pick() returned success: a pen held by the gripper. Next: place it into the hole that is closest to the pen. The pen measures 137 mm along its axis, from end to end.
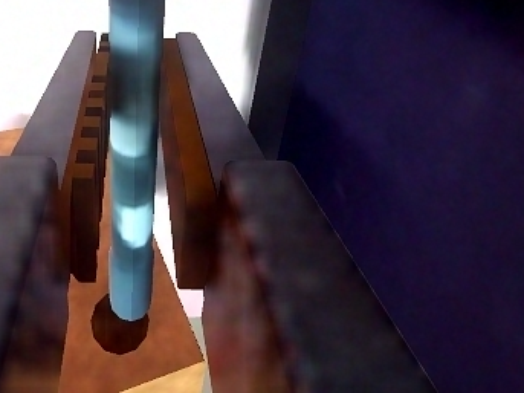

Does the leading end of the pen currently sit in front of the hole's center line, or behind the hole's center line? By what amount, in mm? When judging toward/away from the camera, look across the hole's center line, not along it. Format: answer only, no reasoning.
In front, 2.3 mm
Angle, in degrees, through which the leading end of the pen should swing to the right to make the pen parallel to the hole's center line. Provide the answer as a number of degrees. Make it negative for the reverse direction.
-1
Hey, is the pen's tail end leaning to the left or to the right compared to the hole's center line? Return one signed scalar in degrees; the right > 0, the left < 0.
-1
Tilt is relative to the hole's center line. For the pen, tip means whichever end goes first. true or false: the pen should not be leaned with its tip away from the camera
true
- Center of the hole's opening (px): [120, 320]
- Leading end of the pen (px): [130, 300]
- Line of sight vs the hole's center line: 31 deg
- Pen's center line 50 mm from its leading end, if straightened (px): [138, 145]
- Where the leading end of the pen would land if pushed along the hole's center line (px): [129, 329]
